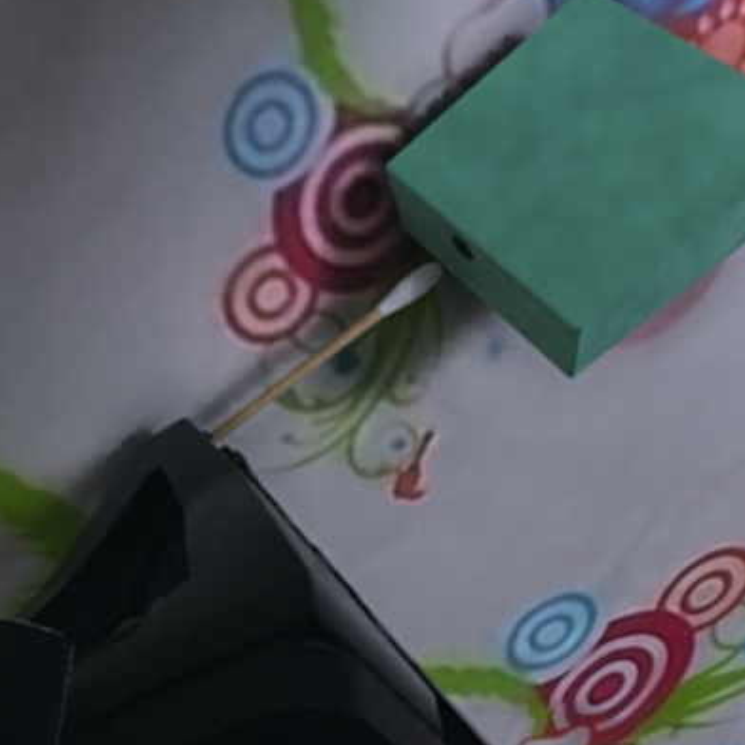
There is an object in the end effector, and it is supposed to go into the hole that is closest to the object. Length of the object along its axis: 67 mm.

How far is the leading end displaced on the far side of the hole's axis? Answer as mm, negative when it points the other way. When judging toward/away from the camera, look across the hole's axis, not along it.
5.6
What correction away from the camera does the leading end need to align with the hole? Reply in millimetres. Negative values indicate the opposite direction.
-5.6
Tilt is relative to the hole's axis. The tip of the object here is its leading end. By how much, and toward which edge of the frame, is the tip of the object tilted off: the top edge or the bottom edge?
3° toward the bottom edge
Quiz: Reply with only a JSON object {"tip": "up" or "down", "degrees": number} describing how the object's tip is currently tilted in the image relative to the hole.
{"tip": "down", "degrees": 3}
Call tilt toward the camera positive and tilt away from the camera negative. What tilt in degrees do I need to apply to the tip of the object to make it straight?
-4°
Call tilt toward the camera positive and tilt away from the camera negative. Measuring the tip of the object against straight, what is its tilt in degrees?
+4°
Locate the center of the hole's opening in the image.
(462, 247)
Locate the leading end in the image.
(440, 265)
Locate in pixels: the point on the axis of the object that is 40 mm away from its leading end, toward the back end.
(250, 409)
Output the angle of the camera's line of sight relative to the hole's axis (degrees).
74°
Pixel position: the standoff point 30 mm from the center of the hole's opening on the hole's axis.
(314, 372)
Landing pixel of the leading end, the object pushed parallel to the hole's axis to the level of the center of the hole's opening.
(454, 254)
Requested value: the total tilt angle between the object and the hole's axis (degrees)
5°
